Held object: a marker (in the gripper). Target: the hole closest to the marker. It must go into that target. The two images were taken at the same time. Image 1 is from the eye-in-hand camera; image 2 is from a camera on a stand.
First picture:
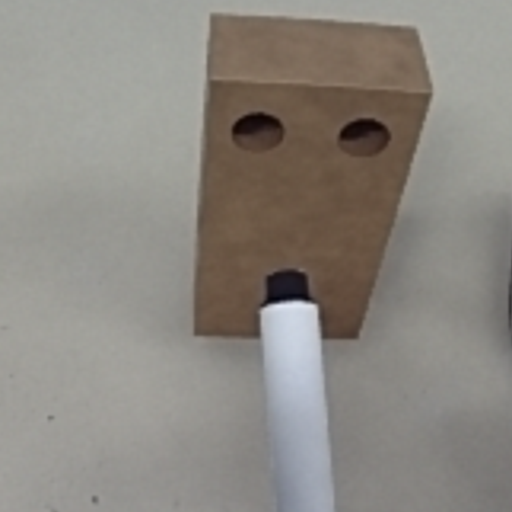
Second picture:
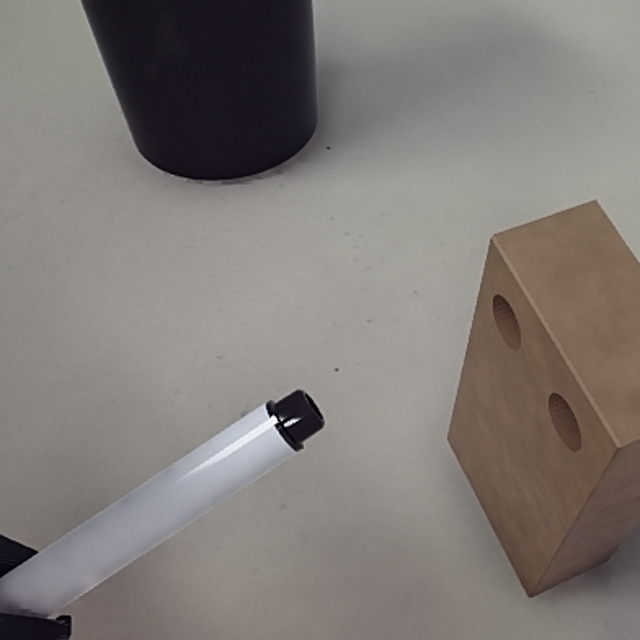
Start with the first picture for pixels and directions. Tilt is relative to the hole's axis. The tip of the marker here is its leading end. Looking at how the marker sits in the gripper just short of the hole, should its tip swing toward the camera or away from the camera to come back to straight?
Its tip should swing 22° away from the camera.
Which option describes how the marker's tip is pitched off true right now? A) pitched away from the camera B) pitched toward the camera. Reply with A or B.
B
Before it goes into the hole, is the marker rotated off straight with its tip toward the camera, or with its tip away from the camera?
It's rotated with its tip toward the camera.
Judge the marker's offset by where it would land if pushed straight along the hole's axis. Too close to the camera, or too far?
Too close.
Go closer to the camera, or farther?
Farther.
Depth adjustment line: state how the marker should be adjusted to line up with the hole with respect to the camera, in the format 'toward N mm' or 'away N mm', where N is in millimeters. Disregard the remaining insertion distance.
away 2.0 mm
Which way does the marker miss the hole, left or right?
right
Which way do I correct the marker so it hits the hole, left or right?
left
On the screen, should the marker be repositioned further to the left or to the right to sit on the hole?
It should be repositioned further to the left.
